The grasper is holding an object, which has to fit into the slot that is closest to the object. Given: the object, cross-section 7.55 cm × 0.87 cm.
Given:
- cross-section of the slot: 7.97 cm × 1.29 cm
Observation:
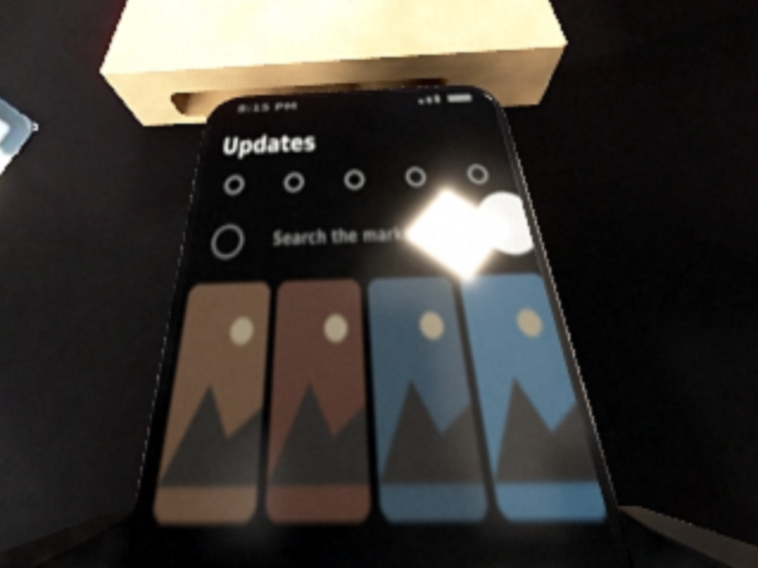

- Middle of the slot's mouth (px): [309, 97]
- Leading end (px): [351, 95]
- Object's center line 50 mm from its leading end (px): [361, 313]
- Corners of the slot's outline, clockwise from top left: [165, 93], [452, 76], [448, 102], [181, 116]
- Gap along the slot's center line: 4.8 mm
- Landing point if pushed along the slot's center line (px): [350, 80]
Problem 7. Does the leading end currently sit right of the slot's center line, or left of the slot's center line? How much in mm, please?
Right, 11.5 mm
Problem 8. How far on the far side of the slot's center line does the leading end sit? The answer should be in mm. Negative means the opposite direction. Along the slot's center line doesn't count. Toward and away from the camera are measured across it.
-8.7
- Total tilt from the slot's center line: 1 deg
